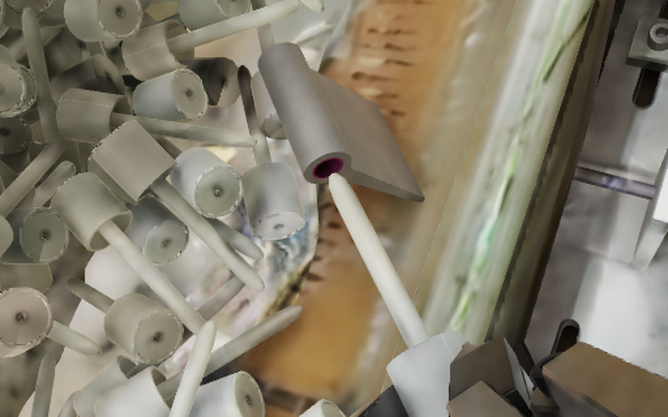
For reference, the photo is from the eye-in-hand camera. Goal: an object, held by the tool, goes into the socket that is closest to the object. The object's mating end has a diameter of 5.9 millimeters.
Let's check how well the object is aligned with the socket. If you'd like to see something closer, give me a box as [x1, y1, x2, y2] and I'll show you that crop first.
[240, 90, 410, 260]
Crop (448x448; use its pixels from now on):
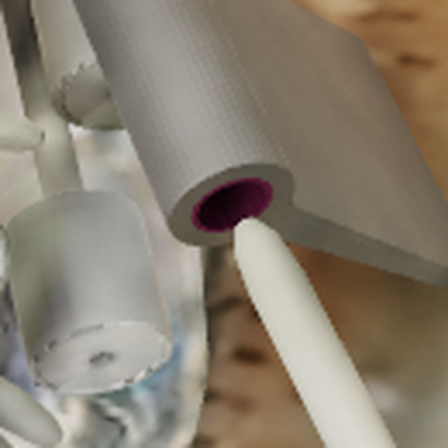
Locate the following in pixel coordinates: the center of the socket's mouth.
[232, 205]
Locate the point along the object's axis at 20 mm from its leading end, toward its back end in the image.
[328, 382]
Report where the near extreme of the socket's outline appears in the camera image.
[224, 187]
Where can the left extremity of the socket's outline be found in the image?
[197, 221]
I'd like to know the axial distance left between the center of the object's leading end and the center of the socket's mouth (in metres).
0.0061 m
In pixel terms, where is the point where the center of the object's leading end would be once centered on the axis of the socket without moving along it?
[252, 251]
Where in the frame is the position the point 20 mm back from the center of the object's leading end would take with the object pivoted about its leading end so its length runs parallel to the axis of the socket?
[316, 383]
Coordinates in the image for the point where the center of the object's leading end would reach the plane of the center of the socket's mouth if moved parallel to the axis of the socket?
[224, 175]
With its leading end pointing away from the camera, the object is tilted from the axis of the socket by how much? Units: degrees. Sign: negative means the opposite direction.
-3
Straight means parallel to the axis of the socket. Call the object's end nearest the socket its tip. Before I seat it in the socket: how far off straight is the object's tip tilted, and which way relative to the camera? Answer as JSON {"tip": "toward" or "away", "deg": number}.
{"tip": "toward", "deg": 3}
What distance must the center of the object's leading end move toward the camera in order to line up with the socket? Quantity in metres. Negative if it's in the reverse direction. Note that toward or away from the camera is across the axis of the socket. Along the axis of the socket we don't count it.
-0.0060
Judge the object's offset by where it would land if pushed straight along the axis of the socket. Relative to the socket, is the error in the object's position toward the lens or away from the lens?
Toward the lens
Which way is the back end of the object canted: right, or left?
It's canted right.
